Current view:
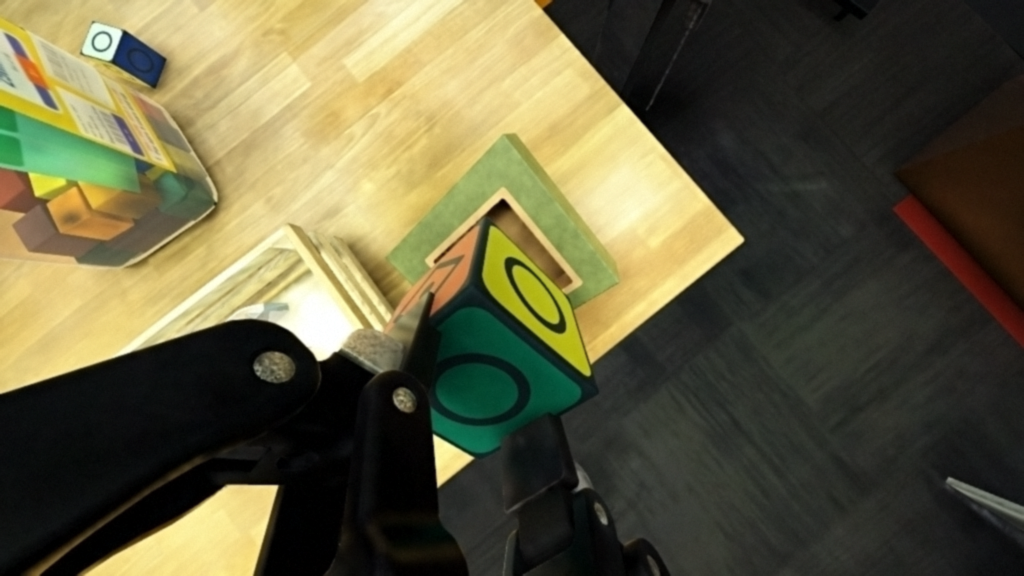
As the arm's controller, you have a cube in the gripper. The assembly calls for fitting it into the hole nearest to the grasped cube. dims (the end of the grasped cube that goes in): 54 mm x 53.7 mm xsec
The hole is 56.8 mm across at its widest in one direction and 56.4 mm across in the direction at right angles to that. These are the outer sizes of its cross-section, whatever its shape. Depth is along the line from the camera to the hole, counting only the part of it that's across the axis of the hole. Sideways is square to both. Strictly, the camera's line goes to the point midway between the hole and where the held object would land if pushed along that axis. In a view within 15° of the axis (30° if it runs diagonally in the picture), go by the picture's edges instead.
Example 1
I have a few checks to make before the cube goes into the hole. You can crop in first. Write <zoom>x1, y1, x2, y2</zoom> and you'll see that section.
<zoom>270, 100, 640, 470</zoom>
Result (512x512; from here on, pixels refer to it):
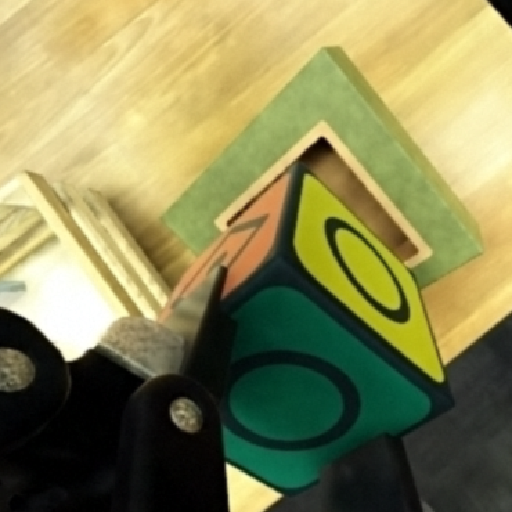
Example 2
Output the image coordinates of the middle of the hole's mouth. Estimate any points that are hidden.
(318, 237)
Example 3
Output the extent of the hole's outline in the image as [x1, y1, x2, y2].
[224, 134, 420, 319]
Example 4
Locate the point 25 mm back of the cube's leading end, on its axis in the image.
(296, 319)
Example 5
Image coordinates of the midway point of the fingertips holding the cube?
(287, 354)
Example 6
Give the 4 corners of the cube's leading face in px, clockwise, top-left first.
(184, 268), (299, 157), (416, 274), (303, 357)
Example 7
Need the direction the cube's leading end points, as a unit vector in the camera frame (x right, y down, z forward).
[-0.01, -0.51, 0.86]
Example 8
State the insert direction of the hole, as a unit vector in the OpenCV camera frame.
[0.21, -0.45, 0.87]
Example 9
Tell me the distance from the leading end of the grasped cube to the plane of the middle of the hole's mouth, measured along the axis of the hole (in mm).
32
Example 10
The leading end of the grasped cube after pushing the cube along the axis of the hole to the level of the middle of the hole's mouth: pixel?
(324, 233)
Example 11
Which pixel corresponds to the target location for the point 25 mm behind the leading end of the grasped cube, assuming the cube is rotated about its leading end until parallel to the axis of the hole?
(275, 314)
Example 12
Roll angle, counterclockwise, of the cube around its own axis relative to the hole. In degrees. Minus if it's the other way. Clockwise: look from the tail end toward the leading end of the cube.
1
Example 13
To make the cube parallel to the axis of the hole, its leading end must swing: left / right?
Right
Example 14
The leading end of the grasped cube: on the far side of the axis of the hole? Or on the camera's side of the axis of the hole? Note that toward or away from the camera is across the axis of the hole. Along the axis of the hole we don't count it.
Camera's side
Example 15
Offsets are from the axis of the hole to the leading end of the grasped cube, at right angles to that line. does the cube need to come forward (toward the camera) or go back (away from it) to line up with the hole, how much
back, 3 mm
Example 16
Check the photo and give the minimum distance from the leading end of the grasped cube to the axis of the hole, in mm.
3
